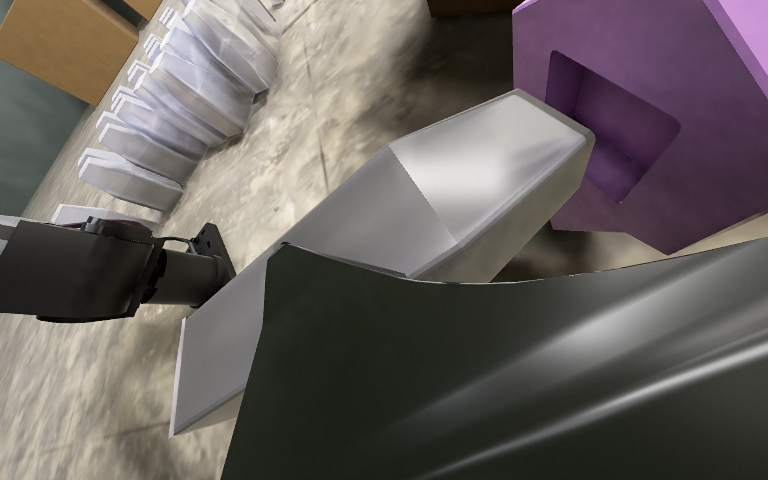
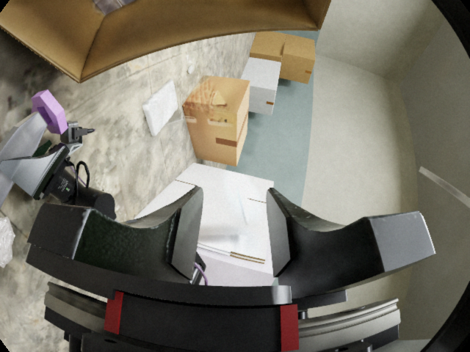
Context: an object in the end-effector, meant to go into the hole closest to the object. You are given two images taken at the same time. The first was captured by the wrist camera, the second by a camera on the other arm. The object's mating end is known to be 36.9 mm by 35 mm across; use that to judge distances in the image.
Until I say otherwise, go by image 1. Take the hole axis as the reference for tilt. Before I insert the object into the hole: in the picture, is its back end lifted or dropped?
Dropped
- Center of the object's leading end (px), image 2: (40, 118)
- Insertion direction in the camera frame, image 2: [0.25, -0.76, 0.60]
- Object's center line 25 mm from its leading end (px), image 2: (31, 129)
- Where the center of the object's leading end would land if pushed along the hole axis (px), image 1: (579, 121)

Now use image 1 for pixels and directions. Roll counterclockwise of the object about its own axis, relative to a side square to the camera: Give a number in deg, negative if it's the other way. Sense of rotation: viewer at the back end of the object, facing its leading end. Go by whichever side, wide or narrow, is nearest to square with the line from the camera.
+31
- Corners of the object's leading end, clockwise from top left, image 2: (33, 111), (38, 111), (48, 125), (42, 124)
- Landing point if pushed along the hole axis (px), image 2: (44, 114)
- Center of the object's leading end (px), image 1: (548, 140)

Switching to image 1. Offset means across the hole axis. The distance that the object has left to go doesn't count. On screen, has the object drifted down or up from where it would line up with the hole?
Up

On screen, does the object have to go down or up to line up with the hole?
Down
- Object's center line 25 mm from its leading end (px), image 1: (482, 187)
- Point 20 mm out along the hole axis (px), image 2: (37, 124)
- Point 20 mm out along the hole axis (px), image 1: (526, 169)

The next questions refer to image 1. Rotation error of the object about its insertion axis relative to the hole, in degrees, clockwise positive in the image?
-2
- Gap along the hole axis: 9.9 mm
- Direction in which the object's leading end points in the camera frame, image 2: [0.28, -0.79, 0.54]
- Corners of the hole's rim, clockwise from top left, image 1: (551, 47), (686, 124), (618, 205), (540, 137)
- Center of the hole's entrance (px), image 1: (587, 132)
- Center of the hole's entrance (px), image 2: (45, 116)
